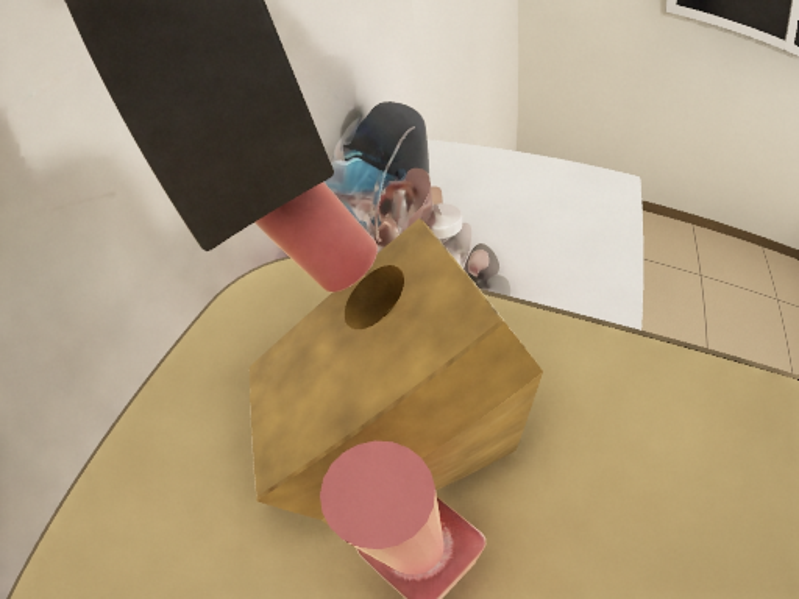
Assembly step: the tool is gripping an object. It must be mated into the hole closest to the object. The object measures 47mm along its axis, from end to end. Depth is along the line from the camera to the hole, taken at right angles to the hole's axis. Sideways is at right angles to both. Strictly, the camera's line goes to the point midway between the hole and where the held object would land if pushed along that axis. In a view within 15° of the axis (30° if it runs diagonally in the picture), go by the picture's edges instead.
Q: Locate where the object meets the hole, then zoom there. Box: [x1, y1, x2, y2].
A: [250, 180, 440, 370]
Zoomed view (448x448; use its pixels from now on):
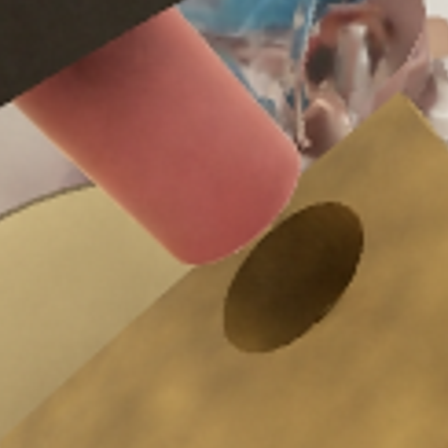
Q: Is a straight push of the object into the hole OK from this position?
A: Not yet. Tilt the object's rear end 4 deg toward the bottom of the picture, pivoting on its leading end. Move the object 1.7 mm toward the bottom of the picture. Then push it straight in.
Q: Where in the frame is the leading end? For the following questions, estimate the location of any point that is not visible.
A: (241, 208)
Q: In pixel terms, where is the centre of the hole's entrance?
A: (290, 275)
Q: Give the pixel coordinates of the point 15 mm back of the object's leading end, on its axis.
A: (139, 98)
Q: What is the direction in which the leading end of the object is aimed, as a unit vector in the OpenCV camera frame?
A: [0.52, 0.59, 0.62]
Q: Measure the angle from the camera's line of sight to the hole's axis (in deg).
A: 56 deg
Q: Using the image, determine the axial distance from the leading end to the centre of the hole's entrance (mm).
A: 9.3 mm
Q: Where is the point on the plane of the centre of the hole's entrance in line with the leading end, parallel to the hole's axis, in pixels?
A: (302, 263)
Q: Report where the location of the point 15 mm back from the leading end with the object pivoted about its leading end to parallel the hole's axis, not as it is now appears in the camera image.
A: (129, 107)
